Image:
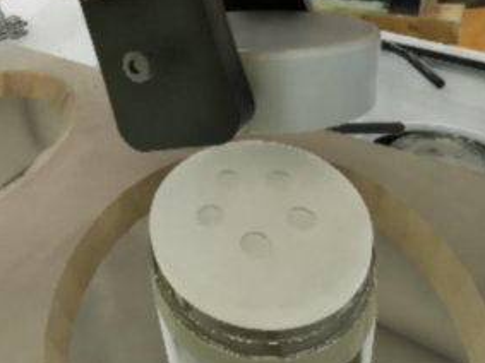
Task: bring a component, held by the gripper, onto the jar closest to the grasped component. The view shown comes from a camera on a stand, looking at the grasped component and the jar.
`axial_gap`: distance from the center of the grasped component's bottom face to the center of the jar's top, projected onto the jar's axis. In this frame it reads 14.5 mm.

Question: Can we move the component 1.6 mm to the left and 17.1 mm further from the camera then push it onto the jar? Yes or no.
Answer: No. That move goes the wrong way. Tilt the component's top 2.7° to the left and 13.9° nearer to the camera, pivoting on its leading end. Move the component 1.6 mm to the left and 17.1 mm nearer to the camera. Then slide it straight on.
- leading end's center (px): [255, 89]
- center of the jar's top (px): [253, 205]
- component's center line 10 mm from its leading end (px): [255, 41]
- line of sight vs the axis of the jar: 43.3°
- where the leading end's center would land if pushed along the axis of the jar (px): [258, 145]
